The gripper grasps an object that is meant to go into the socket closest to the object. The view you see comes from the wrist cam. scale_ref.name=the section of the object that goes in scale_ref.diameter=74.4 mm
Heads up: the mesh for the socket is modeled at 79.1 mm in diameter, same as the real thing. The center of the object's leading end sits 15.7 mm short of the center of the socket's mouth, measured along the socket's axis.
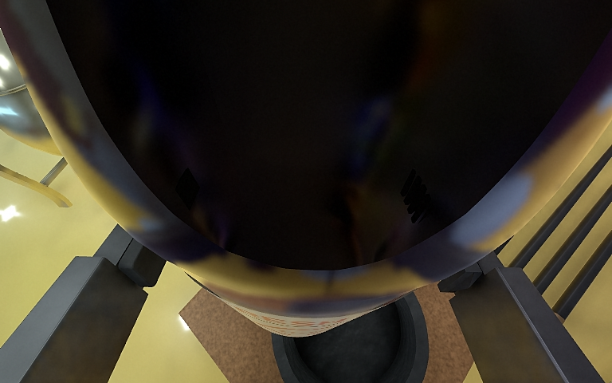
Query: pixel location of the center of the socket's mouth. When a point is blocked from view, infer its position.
[346, 325]

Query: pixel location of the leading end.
[297, 265]

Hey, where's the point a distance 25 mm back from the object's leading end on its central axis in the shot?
[299, 251]

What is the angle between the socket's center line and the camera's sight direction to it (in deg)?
7

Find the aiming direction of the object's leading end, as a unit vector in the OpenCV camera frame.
[-0.06, 0.56, 0.83]

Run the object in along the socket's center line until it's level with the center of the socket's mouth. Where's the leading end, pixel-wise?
[301, 267]

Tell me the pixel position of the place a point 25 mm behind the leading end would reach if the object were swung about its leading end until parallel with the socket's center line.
[290, 260]

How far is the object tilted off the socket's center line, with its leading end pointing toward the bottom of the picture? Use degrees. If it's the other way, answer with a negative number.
11

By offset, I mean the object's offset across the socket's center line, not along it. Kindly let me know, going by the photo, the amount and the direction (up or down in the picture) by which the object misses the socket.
Up, 33.3 mm

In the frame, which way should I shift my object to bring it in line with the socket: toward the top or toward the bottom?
bottom

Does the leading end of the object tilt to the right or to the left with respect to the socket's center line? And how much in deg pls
10 degrees left

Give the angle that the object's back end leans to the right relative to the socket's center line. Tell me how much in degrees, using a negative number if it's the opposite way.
10
